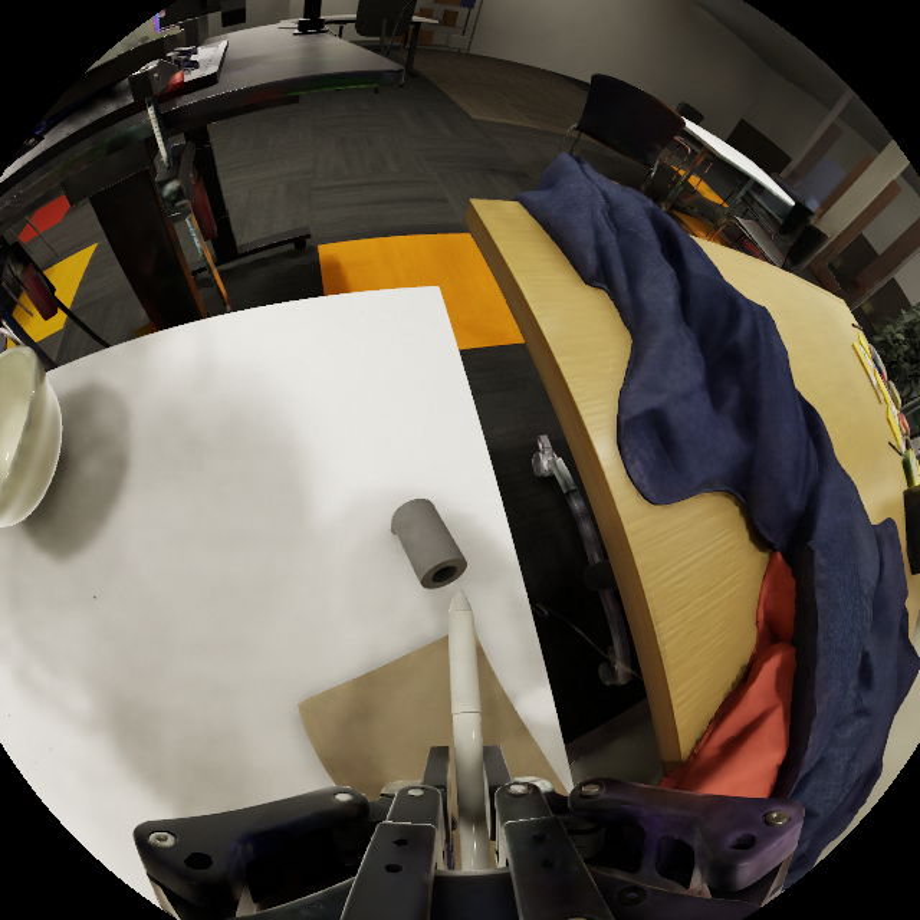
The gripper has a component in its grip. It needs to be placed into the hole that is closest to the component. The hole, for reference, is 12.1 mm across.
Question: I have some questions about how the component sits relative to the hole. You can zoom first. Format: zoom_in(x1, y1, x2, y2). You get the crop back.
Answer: zoom_in(400, 530, 550, 680)
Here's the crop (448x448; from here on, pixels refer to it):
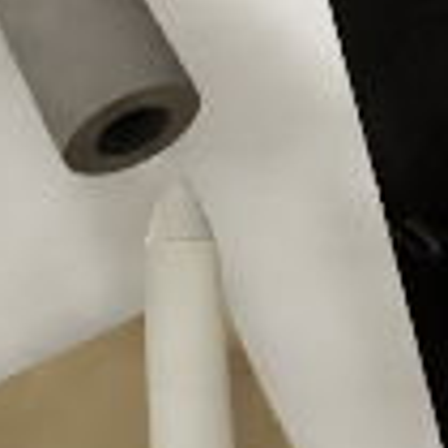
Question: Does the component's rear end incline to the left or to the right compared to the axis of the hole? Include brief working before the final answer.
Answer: Leading end at (177, 180)
30 mm back along its center line: (189, 385)
If it were straight, that would be at (279, 360)
The difference has a component of 90.8 px to the left
At about 7.73 px/mm, that's 90.8 / 7.73 = 11.7 mm
Its rear end leans asin(11.7 / 30) = 23° that way, so its leading end points to the right
So: left
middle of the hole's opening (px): (133, 131)
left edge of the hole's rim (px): (96, 151)
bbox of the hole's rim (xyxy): [95, 105, 170, 156]
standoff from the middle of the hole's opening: 9.7 mm
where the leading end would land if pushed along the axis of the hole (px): (147, 127)
